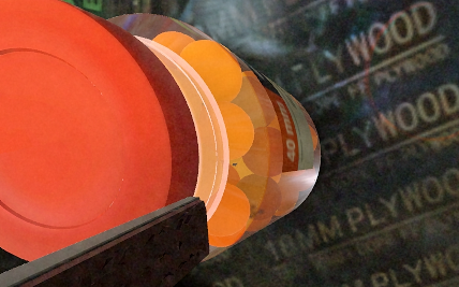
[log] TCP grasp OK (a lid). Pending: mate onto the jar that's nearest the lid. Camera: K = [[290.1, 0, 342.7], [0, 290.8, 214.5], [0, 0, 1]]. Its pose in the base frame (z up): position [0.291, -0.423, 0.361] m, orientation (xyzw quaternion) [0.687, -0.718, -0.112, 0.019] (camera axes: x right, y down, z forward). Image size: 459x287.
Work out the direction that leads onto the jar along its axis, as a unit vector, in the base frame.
[0.00, 0.00, -1.00]
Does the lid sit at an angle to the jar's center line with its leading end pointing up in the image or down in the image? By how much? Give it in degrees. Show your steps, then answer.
Leading end at (83, 145)
20 mm back along its center line: (43, 144)
If it were straight, that would be at (40, 143)
The difference has a component of 1.7 px down in the image
At about 2.25 px/mm, that's 1.7 / 2.25 = 0.8 mm
Its tail end leans asin(0.8 / 20) = 2° that way, so its leading end points up in the image
=> 2° up
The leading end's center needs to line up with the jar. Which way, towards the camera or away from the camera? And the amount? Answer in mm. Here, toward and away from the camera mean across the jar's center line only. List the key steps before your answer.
Leading end at (83, 145), jar at (100, 148)
Gap along the axis ≈ 7.7 mm
Pushed straight on, it lands at (97, 145)
Its miss has a component of 2.9 px away from the camera
Scale that way ≈ 1.6 px/mm
Offset = 2.9 / 1.6 = 1.8 mm
=> 1.8 mm towards
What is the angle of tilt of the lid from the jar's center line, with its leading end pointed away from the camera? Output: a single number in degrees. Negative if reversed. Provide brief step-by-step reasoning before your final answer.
If it were straight, the lid would be seen about 48° from end-on
It's seen about 45° from end-on
Its tail end leans 48 - 45 = 3° towards the camera, so its leading end points away from the camera
=> +3
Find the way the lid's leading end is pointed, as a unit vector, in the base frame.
[0.04, 0.06, -1.00]
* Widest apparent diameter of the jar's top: 234 px
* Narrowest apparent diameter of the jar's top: 189 px
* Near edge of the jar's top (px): (203, 152)
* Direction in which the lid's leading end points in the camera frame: [0.06, -0.23, 0.97]
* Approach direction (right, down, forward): [0.13, -0.19, 0.97]
